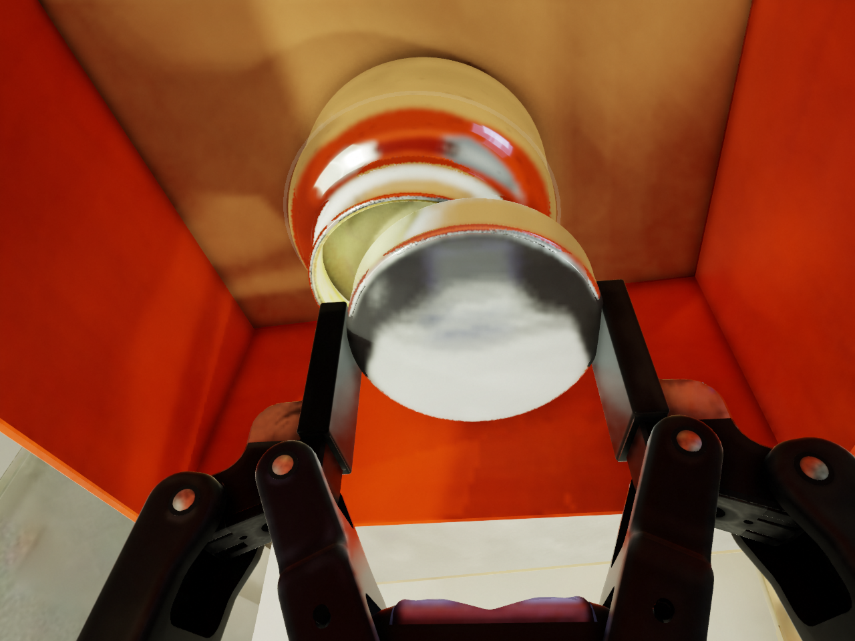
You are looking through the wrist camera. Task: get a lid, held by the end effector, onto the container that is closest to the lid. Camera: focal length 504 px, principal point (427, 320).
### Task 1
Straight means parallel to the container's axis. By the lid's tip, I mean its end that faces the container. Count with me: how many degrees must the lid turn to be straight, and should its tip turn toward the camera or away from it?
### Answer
6 degrees, toward the camera.
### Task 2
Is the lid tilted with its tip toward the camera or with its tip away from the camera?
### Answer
It's tilted 6° with its tip away from the camera.
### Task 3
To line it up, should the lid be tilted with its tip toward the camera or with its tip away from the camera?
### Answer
Tilt it 6° with its tip toward the camera.
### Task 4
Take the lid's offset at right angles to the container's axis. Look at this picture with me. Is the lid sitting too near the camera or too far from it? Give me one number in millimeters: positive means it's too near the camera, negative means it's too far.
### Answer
-2.1 mm
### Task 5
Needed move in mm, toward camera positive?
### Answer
2.1 mm
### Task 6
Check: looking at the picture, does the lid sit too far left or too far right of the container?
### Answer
Too far right
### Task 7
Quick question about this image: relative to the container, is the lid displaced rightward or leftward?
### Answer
It's displaced rightward.
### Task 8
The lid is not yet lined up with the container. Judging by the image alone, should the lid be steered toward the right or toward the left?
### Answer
Toward the left
